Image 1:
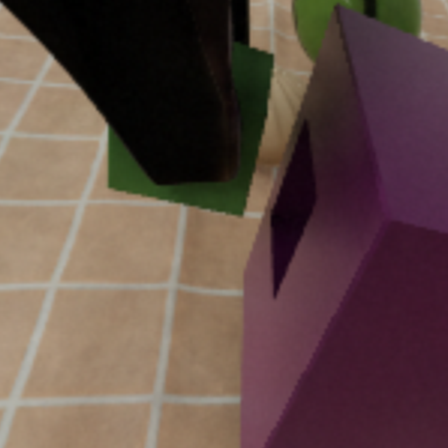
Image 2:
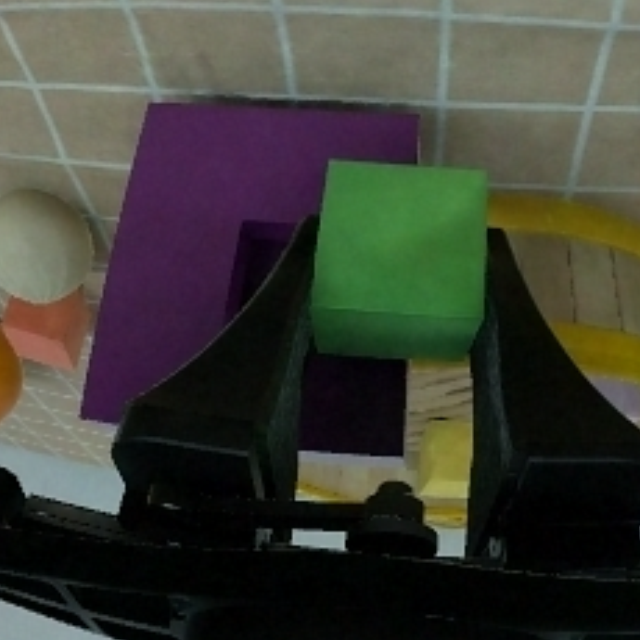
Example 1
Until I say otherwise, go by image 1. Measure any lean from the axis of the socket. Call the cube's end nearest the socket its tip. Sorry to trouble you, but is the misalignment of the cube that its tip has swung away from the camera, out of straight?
No
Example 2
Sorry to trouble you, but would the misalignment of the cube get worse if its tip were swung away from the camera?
No
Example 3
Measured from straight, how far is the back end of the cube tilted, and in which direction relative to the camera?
5°, away from the camera
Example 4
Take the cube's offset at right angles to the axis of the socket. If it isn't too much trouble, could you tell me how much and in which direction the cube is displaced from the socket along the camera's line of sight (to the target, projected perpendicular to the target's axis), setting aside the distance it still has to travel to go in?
20 mm away from the camera
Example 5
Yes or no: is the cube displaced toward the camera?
No
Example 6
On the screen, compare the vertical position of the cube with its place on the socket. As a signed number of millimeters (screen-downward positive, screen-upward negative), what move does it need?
+16 mm
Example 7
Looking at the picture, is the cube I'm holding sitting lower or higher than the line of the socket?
higher
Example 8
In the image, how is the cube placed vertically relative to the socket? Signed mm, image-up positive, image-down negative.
+16 mm
